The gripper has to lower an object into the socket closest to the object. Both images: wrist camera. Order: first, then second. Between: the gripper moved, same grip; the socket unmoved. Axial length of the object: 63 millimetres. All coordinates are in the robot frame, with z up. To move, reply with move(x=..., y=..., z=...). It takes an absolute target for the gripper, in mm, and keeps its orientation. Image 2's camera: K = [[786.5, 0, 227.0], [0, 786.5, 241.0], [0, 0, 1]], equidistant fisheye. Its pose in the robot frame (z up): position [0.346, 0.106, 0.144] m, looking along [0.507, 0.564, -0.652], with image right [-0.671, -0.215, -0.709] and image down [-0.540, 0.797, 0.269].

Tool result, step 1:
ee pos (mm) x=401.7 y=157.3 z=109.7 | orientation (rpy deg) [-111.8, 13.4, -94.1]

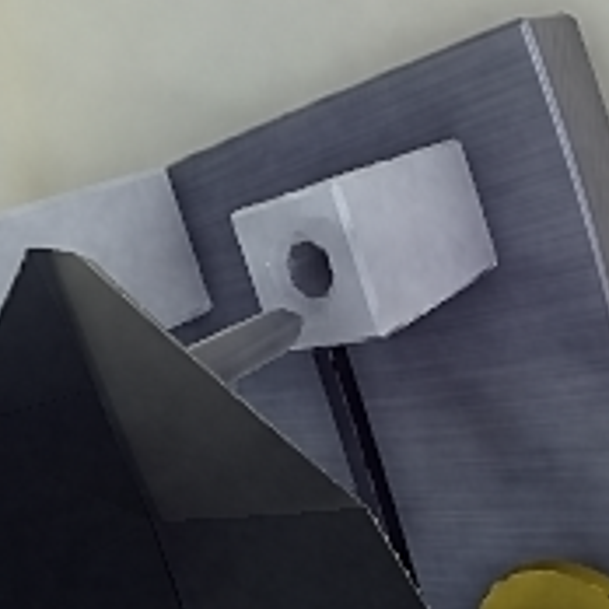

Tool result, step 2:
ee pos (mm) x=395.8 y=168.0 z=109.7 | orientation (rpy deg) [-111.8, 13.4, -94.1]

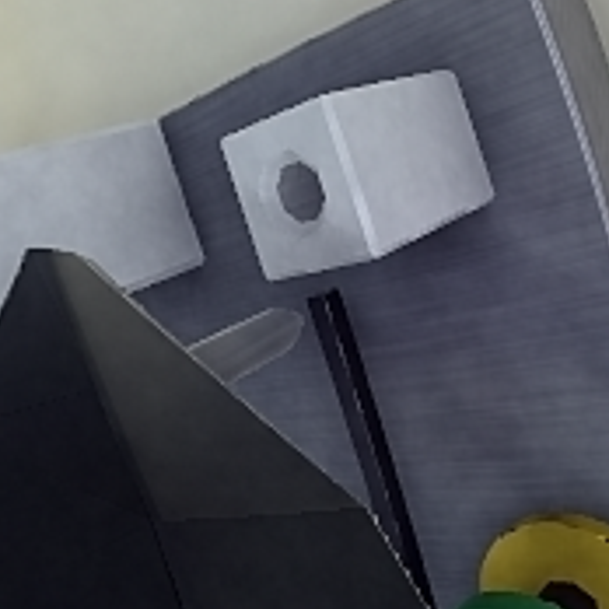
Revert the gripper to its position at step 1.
move(x=401.7, y=157.3, z=109.7)
